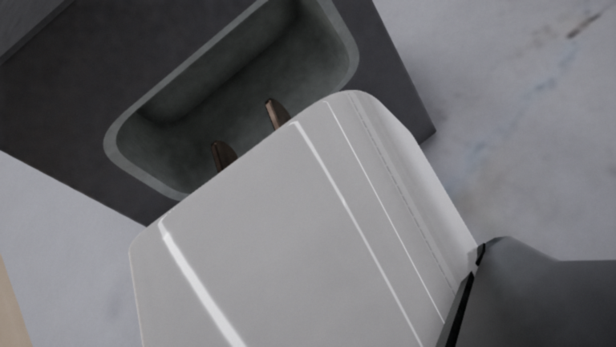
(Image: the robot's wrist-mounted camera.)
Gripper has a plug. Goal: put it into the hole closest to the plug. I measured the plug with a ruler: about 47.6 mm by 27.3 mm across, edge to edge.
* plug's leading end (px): x=247, y=122
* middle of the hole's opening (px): x=240, y=102
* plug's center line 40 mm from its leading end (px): x=321, y=330
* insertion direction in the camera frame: [-0.44, -0.65, 0.62]
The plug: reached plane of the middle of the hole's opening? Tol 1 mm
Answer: no
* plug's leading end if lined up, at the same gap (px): x=265, y=143
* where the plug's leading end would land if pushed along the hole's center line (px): x=222, y=81
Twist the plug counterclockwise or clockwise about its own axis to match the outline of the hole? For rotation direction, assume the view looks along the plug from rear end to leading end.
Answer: clockwise
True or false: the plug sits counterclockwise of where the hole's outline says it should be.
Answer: True.
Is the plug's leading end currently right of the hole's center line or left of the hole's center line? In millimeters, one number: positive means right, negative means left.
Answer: -0.9
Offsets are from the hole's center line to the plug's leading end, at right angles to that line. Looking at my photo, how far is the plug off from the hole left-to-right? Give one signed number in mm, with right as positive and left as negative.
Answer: -0.9 mm
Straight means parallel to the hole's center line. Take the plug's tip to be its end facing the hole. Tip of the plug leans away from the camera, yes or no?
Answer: No
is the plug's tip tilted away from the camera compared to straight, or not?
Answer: no
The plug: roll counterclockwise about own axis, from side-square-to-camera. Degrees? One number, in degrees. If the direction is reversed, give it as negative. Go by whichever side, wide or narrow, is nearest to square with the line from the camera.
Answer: 27
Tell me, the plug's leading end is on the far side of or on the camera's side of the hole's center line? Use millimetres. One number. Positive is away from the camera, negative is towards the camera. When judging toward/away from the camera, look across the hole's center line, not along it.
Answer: -7.0
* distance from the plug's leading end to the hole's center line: 7.0 mm
